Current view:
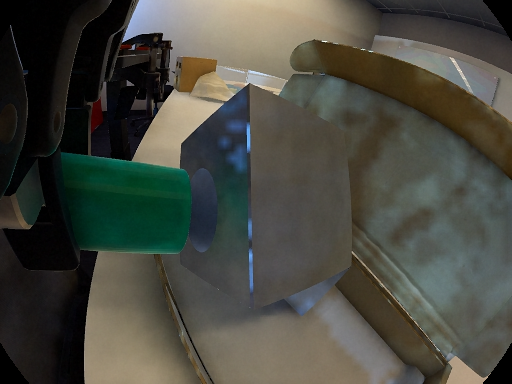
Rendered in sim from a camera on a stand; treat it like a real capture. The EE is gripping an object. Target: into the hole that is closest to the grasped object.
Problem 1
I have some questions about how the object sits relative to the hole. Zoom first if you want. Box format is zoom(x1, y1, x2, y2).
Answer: zoom(50, 70, 270, 290)
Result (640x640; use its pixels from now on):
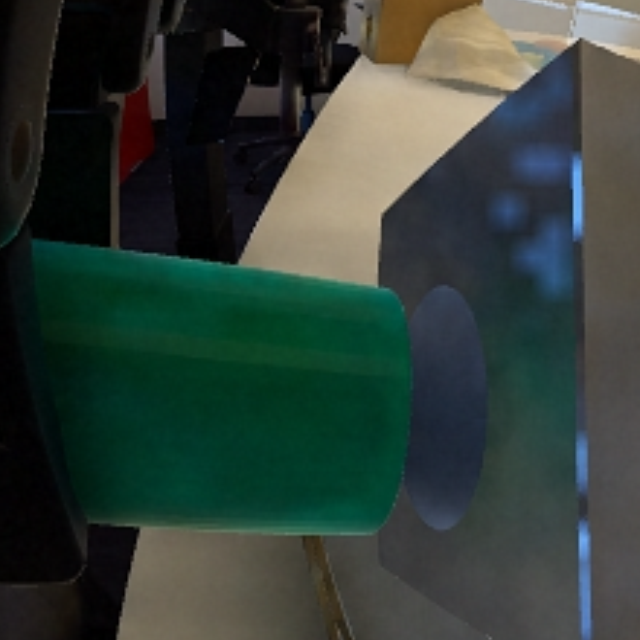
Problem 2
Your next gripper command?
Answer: Tilt the object's rear end 3.5° down in the image, pivoting on its leading end. Move the object 1 mm up in the image and 1 mm closer to the camera. Then slide it straight in.
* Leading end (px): (373, 412)
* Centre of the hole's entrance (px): (432, 408)
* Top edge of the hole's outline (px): (434, 287)
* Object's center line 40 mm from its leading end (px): (66, 380)
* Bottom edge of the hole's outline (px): (434, 529)
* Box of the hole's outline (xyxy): [394, 286, 487, 529]
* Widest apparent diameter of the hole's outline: 243 px
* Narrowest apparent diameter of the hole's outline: 93 px
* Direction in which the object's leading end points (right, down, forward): [0.80, 0.11, 0.59]
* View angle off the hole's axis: 67.8°
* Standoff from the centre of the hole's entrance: 8 mm
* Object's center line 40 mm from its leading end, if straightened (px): (63, 401)
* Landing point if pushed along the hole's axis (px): (431, 413)
